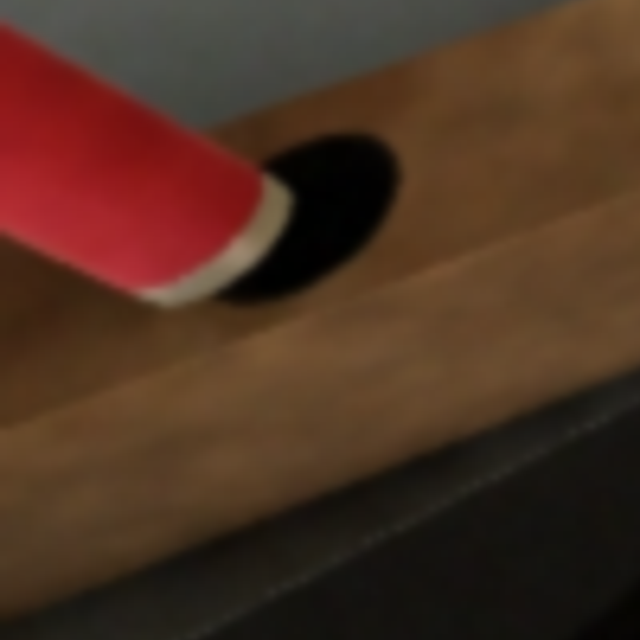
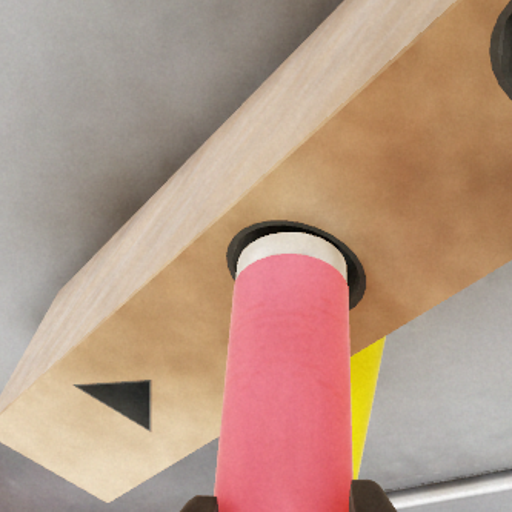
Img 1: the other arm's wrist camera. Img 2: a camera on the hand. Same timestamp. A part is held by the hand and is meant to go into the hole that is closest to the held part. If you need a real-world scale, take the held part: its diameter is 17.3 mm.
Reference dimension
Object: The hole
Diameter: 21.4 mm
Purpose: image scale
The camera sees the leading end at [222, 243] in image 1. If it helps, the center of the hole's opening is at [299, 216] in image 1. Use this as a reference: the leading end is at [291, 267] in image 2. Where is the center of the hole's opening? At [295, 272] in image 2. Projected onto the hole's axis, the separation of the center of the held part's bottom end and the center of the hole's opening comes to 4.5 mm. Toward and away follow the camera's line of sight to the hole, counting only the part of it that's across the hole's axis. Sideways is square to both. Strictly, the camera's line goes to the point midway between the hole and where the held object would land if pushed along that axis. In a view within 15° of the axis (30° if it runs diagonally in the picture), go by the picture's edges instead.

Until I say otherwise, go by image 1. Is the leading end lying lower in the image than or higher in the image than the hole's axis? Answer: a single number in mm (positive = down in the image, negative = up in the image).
6.2
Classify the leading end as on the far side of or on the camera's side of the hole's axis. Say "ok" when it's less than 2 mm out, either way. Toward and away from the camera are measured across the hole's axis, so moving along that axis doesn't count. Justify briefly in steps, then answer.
Image 1: leading end at [222, 243], hole at [299, 216]
Image 2: leading end at [291, 267], hole at [295, 272]
Let g be the gap along the axis, d the offset away from image 1's camera, and s the offset downward in image 1
s ≈ 6.2 mm
In image 1 it looks 4.1 mm out along the axis: 0.71 g + 0.7 d - 0.01 s = 4.1
In image 2 it looks -0.6 mm out along the axis: 0.77 g - 0.2 d - 0.61 s = -0.6
Solving: g = 4.5 mm, d = 1.4 mm
Answer: ok
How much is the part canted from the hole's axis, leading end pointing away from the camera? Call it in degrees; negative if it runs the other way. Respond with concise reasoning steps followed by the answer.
Leading end at [222, 243]
20 mm back along its center line: [82, 169]
If it were straight, that would be at [97, 185]
The difference has a component of 26.6 px away from the camera
At about 6.46 px/mm, that's 26.6 / 6.46 = 4.1 mm
Its rear end leans asin(4.1 / 20) = 12° that way, so its leading end points towards the camera
Answer: -12
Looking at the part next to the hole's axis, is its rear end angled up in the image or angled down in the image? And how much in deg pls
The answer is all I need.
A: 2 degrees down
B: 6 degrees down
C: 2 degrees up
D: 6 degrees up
C
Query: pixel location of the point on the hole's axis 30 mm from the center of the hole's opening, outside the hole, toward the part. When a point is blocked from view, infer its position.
[118, 125]
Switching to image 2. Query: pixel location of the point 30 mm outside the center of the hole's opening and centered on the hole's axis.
[245, 431]
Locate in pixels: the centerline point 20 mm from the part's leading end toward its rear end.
[288, 377]
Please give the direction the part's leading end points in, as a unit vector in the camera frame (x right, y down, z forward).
[0.03, -0.66, 0.75]
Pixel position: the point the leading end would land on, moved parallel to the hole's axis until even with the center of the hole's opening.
[298, 246]
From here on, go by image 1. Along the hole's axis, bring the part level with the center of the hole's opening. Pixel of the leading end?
[248, 256]
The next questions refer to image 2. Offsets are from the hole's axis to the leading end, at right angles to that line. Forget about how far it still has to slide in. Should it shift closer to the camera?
No
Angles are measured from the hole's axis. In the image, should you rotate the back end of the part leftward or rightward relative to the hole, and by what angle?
Leftward, 12°
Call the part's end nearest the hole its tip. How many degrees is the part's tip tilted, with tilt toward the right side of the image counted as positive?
-12°
